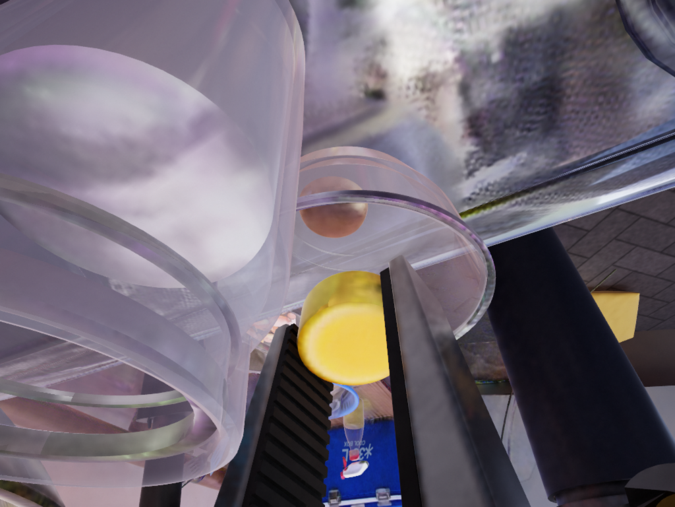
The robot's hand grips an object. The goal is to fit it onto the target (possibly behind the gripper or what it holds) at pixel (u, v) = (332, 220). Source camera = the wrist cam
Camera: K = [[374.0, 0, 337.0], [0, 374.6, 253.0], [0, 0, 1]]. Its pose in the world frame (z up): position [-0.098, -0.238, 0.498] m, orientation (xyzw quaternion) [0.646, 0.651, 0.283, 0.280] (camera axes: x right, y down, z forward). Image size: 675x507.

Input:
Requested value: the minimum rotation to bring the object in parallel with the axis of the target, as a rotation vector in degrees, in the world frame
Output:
[0, 15, 0]
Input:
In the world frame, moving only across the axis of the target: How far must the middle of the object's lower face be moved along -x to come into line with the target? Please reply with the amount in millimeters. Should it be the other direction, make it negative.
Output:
+8.3
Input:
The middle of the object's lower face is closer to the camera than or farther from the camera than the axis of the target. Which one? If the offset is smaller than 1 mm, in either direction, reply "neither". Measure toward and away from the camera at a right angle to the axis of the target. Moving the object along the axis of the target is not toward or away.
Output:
farther
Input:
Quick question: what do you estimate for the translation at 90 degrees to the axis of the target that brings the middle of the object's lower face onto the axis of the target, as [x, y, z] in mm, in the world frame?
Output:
[-8.3, -6.5, 0.0]
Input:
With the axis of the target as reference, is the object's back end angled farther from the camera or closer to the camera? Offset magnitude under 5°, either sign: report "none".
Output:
closer
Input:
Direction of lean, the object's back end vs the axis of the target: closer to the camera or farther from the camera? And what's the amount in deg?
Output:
closer, 15°
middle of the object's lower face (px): (353, 313)
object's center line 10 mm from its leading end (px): (355, 337)
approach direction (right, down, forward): [0.00, -0.73, 0.68]
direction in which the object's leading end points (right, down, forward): [-0.01, -0.53, 0.85]
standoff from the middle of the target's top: 32.1 mm
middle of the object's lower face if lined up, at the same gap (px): (331, 296)
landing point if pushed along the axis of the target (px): (350, 238)
